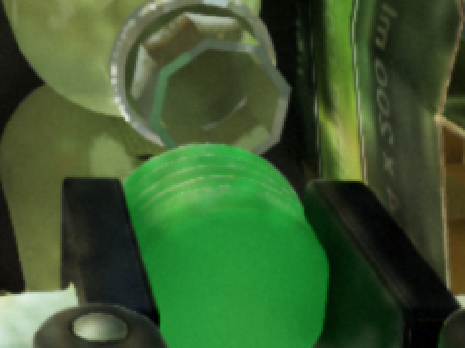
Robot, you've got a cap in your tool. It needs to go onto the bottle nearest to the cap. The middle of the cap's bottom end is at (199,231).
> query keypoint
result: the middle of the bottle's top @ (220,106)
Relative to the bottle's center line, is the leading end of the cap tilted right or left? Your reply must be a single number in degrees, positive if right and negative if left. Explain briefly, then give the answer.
Leading end at (199,231)
10 mm back along its center line: (213,268)
If it were straight, that would be at (218,264)
The difference has a component of 4.1 px left
At about 8.14 px/mm, that's 4.1 / 8.14 = 0.5 mm
Its rear end leans asin(0.5 / 10) = 3° that way, so its leading end points right
Final answer: 3
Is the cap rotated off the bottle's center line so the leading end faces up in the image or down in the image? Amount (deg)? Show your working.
Leading end at (199,231)
10 mm back along its center line: (213,268)
If it were straight, that would be at (218,264)
The difference has a component of 3.8 px down in the image
At about 7.61 px/mm, that's 3.8 / 7.61 = 0.5 mm
Its rear end leans asin(0.5 / 10) = 3° that way, so its leading end points up in the image
Final answer: Up, 3°
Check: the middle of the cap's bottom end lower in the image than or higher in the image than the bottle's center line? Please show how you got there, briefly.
Leading end at (199,231), bottle at (220,106)
Gap along the axis ≈ 20.5 mm
Pushed straight on, it lands at (167,173)
Its miss has a component of 65.4 px down in the image
Scale that way ≈ 6.65 px/mm
Offset = 65.4 / 6.65 = 9.8 mm
Final answer: Lower
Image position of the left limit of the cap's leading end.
(100,231)
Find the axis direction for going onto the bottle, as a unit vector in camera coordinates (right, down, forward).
[-0.07, -0.25, 0.97]
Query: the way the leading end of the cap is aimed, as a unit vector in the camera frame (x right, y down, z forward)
[-0.02, -0.30, 0.95]
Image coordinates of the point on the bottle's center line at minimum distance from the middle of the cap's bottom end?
(259,157)
